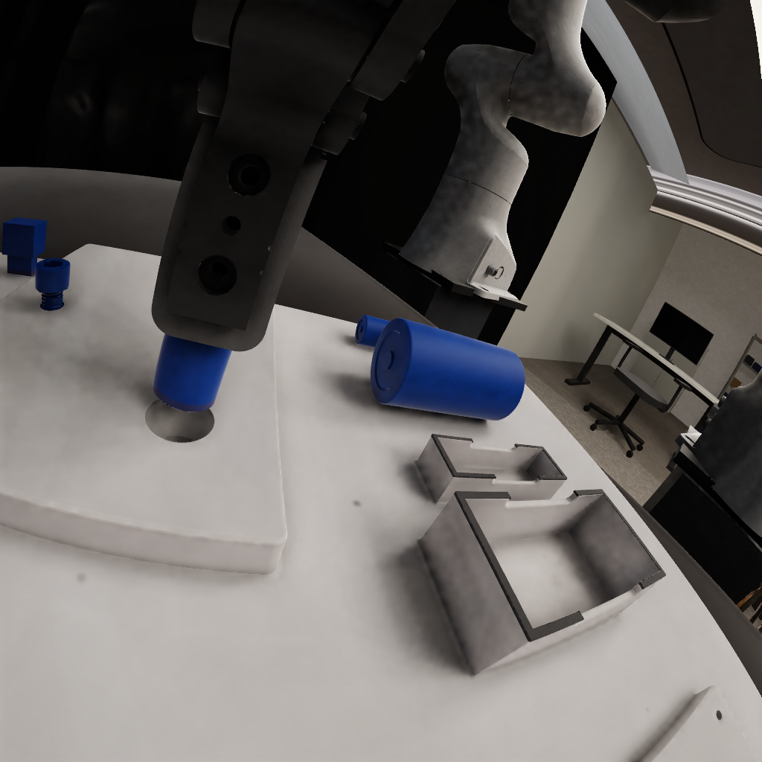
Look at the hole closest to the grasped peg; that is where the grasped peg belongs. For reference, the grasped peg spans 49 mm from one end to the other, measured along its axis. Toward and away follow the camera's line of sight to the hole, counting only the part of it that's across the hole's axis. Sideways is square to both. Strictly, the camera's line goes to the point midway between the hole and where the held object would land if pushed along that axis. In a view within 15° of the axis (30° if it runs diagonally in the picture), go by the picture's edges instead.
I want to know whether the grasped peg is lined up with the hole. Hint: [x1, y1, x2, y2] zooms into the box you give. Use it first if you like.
[100, 320, 250, 470]
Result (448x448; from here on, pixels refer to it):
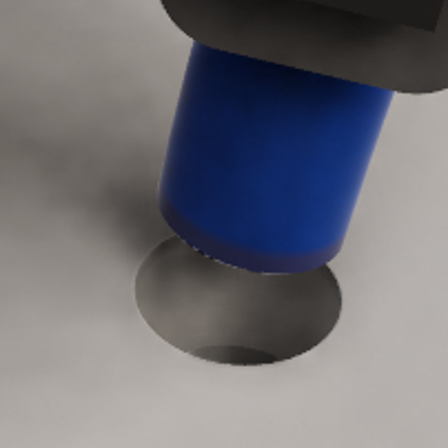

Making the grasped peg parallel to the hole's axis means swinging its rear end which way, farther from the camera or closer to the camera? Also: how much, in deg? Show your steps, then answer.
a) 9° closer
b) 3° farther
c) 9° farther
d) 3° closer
Lower end at x=250, y=216
10 mm back along its center line: x=280, y=109
If it were straight, that would be at x=261, y=109
The difference has a component of 4.0 px farther from the camera
At about 6.75 px/mm, that's 4.0 / 6.75 = 0.6 mm
Its rear end leans asin(0.6 / 10) = 3° that way, so its lower end points closer to the camera
Answer: d

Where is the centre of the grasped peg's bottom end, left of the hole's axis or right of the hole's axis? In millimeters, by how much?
Right, 0.5 mm

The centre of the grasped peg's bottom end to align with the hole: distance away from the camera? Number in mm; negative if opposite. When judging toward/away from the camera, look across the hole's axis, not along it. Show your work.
Lower end at x=250, y=216, hole at x=238, y=289
Gap along the axis ≈ 3.3 mm
Pushed straight in, it lands at x=247, y=248
Its miss has a component of 41.4 px farther from the camera
Scale that way ≈ 7.81 px/mm
Offset = 41.4 / 7.81 = 5.3 mm
Answer: -5.3
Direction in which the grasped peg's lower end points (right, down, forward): [-0.46, 0.83, 0.32]
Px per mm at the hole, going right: 12.2
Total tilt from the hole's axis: 9°
